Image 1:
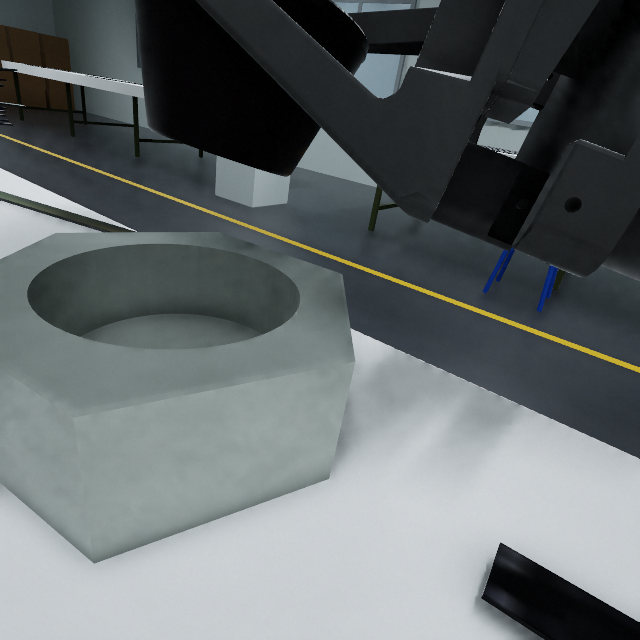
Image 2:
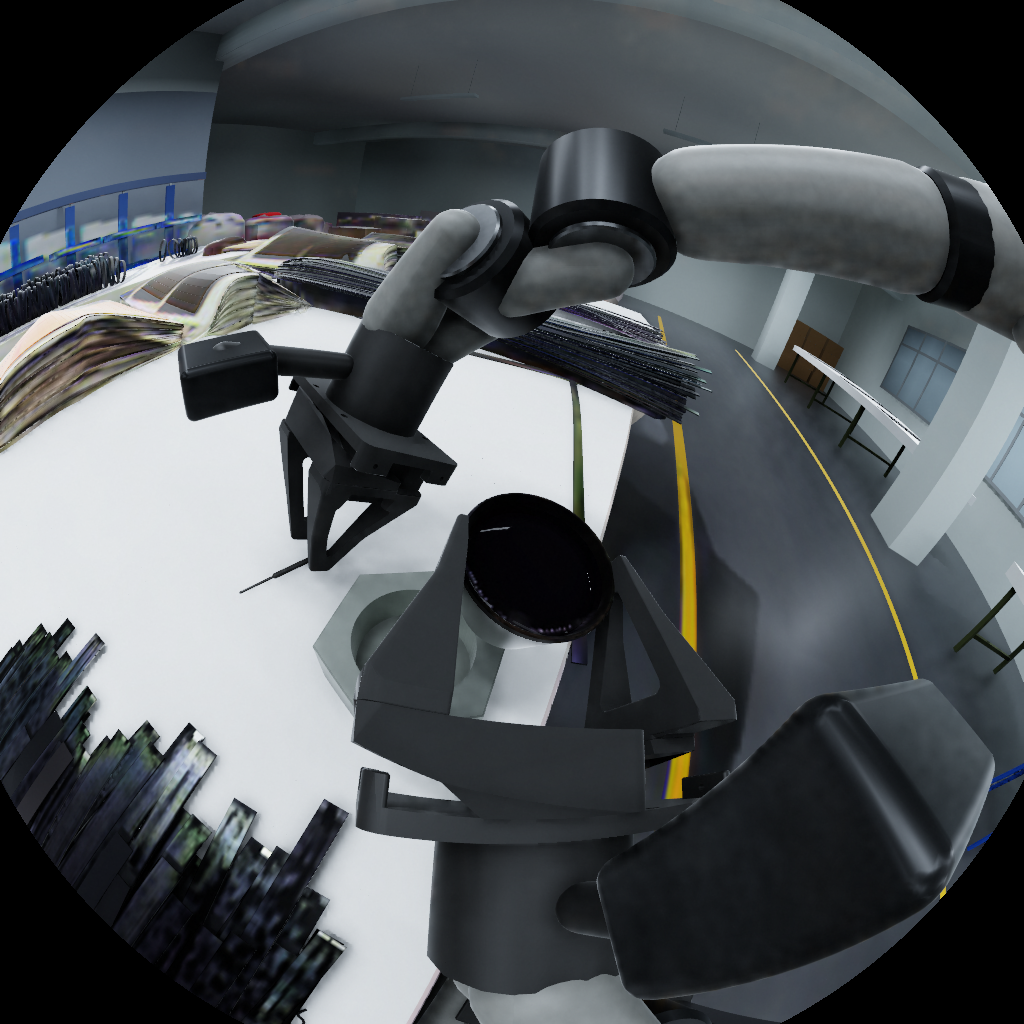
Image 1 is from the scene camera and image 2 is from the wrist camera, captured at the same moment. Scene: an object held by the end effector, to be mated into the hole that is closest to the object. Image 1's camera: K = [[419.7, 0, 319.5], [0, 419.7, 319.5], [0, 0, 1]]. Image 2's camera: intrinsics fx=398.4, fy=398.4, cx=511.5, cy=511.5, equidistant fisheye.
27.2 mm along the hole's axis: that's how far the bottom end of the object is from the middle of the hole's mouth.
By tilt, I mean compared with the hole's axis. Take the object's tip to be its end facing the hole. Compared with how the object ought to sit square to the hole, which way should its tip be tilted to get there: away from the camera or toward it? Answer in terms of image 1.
Away from the camera

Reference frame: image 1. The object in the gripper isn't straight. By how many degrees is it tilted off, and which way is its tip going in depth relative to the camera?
4°, tip toward the camera

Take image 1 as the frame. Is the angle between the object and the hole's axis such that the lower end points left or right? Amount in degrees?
left, 11°

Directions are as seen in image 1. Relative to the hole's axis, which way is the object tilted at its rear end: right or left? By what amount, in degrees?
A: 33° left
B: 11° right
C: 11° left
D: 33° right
B

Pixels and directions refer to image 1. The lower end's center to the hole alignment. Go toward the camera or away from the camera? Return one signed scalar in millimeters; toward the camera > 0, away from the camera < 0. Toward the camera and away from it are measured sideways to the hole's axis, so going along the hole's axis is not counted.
+39.4
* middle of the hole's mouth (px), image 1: [177, 283]
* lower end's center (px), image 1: [222, 153]
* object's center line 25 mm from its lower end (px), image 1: [243, 66]
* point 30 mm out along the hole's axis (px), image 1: [177, 157]
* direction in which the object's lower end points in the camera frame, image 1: [-0.32, 0.89, 0.32]
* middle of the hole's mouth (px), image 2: [413, 640]
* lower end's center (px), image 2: [505, 604]
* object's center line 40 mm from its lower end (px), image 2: [541, 559]
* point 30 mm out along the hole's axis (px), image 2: [415, 605]
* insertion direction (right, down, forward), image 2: [-0.21, 0.74, 0.64]
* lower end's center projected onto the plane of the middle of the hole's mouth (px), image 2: [494, 635]
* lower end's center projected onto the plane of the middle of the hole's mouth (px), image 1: [218, 239]
